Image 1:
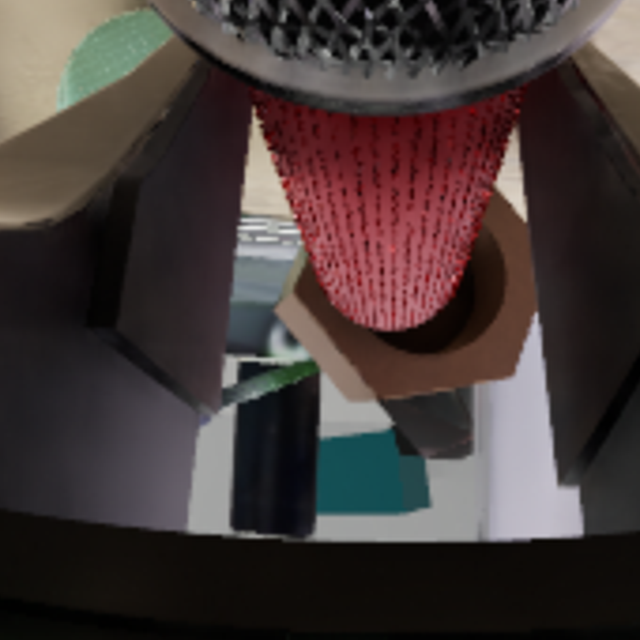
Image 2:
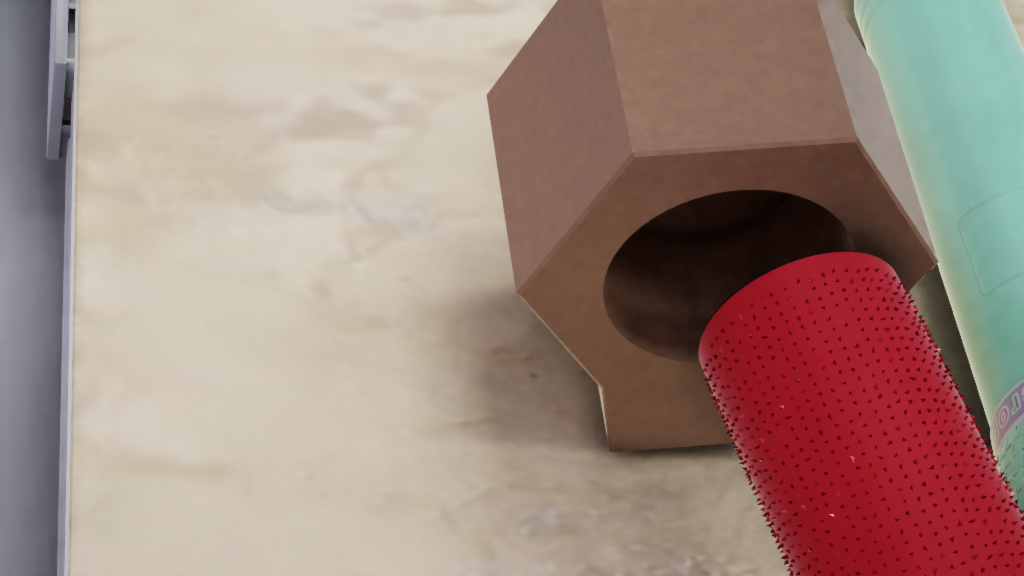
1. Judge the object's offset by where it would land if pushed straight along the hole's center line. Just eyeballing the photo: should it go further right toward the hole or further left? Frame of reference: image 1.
It should go further right.
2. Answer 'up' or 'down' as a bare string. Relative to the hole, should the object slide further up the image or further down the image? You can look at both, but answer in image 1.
down
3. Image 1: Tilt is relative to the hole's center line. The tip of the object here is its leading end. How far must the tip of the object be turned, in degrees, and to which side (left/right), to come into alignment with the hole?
12 degrees, left
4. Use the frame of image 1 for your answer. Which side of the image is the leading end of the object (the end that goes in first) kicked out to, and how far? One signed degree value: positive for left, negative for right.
-12°
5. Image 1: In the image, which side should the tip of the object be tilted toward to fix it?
Left
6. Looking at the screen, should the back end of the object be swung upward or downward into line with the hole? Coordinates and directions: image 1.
downward
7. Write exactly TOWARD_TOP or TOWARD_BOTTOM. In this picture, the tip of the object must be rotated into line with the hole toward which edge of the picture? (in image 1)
TOWARD_TOP
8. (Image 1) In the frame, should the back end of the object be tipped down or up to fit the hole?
down
